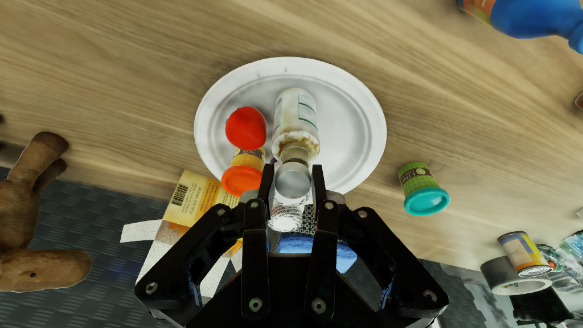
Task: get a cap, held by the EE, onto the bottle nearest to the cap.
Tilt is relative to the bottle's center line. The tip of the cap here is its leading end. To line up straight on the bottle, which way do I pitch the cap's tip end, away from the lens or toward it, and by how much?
Toward the lens, 13°
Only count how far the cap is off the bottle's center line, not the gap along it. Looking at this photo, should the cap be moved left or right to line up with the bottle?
It should be moved right.
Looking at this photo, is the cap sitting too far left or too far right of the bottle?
It's sitting too far left.
